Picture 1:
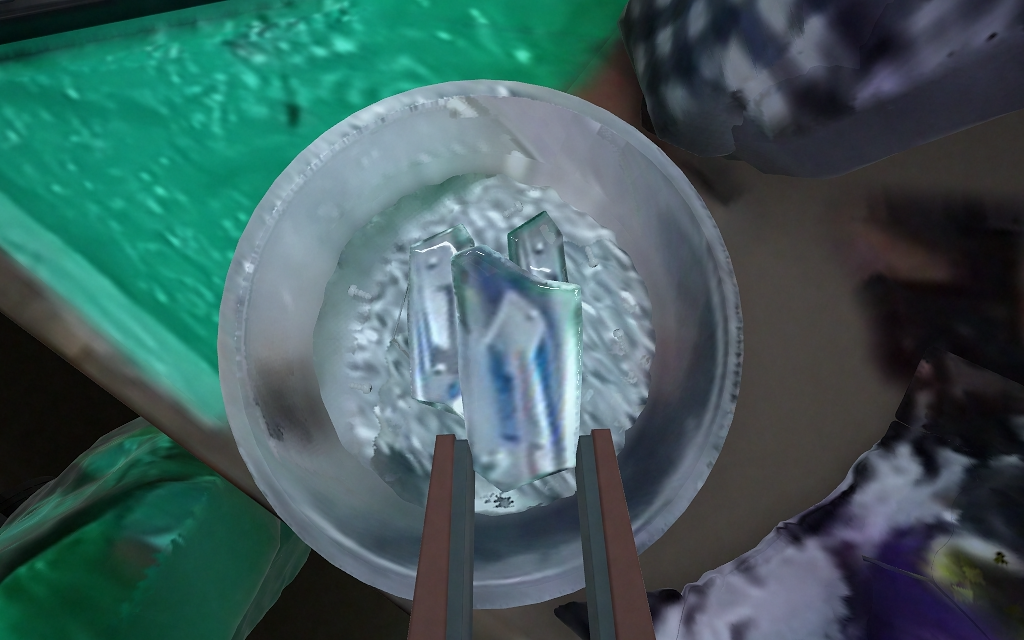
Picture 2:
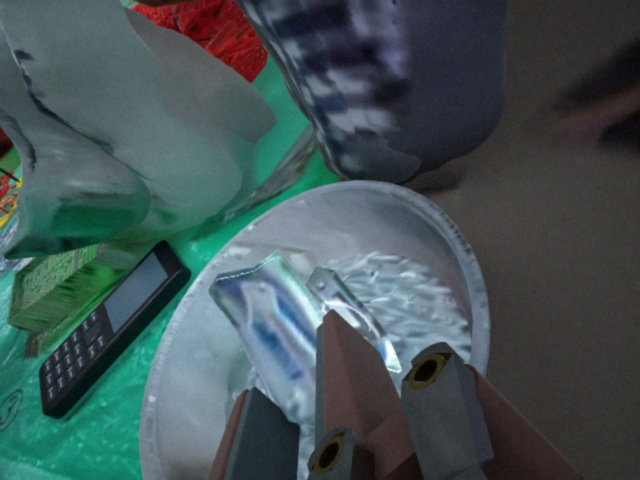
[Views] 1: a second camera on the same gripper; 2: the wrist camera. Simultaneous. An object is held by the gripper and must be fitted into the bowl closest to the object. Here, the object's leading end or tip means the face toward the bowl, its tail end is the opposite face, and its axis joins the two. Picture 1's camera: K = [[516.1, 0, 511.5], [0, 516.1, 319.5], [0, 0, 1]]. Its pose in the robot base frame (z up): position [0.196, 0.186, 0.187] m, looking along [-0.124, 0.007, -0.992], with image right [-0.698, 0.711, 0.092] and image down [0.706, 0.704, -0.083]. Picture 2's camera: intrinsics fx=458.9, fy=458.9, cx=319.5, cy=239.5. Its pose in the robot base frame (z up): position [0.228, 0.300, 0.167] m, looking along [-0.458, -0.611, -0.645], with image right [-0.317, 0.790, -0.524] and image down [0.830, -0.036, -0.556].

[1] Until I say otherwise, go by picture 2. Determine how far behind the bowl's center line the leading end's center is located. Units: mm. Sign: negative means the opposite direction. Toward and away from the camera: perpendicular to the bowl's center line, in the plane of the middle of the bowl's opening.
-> -16.3

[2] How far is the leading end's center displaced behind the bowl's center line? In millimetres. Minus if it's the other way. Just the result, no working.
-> -16.3

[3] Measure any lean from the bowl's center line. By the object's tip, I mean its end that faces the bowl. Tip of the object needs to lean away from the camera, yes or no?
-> No

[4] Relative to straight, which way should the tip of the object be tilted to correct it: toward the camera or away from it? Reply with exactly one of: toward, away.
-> toward

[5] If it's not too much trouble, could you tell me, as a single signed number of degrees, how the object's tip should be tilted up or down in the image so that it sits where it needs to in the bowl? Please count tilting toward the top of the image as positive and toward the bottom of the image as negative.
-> -10.6°
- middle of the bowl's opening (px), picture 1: [492, 332]
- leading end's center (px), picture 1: [519, 390]
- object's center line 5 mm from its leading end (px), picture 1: [520, 397]
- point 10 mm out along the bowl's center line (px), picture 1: [494, 330]
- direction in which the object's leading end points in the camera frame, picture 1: [-0.01, -0.20, 0.98]
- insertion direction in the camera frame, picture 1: [-0.09, 0.08, 0.99]
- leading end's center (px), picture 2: [290, 342]
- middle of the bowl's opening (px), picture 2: [286, 336]
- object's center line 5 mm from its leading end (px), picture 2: [281, 339]
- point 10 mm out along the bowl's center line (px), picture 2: [269, 324]
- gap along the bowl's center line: 13.1 mm
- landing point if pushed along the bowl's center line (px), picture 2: [311, 358]
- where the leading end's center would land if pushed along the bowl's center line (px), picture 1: [514, 388]

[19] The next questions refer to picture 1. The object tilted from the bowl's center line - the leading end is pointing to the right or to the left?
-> right

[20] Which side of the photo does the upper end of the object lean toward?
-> The left.
